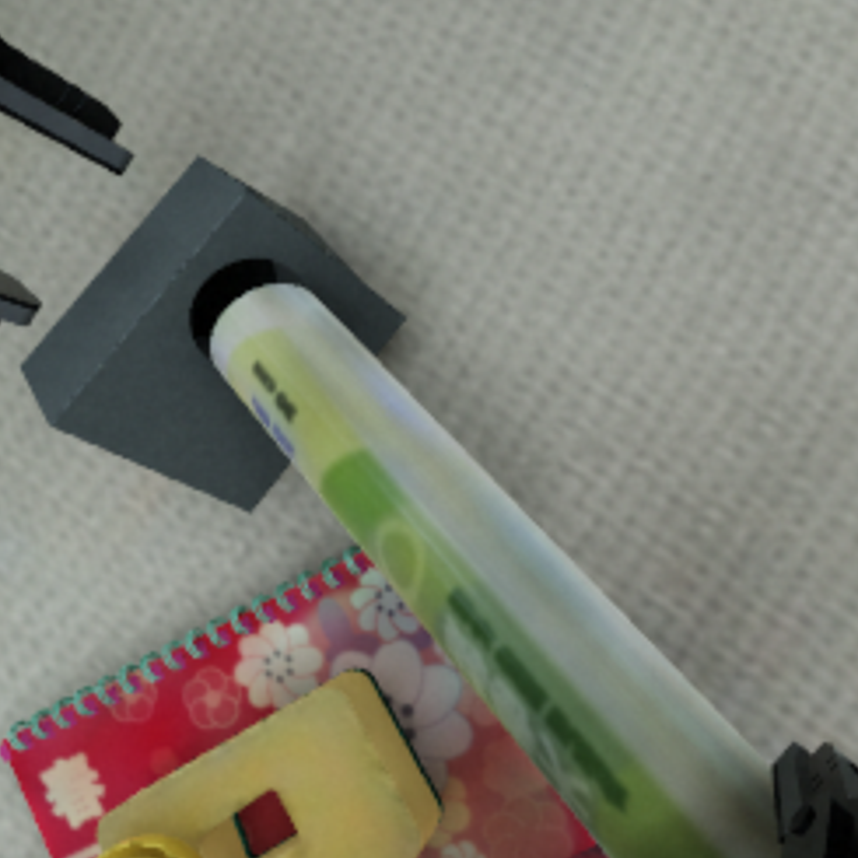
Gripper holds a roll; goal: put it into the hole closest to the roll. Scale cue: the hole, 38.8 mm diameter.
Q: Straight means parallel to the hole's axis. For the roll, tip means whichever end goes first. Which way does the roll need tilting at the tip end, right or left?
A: Right
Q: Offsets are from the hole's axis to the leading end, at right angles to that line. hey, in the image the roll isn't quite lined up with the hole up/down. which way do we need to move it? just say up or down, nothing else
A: up
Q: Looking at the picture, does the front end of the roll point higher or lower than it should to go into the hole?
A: higher
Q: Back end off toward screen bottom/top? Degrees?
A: Toward screen bottom, 13.4°
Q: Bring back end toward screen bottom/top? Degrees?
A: Toward screen top, 13.4°
